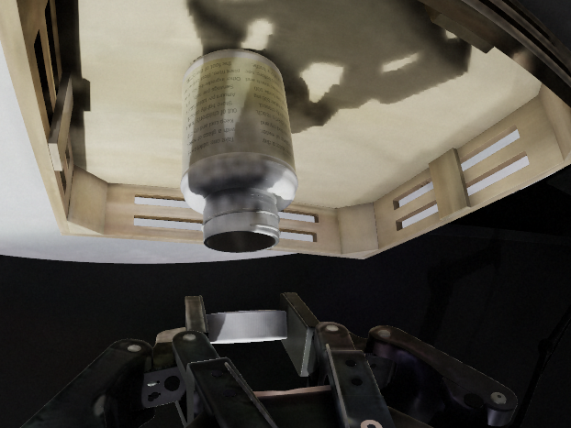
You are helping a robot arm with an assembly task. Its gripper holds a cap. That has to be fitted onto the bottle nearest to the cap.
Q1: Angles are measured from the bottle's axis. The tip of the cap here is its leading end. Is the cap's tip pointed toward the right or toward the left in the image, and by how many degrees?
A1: Toward the left, 3.0°
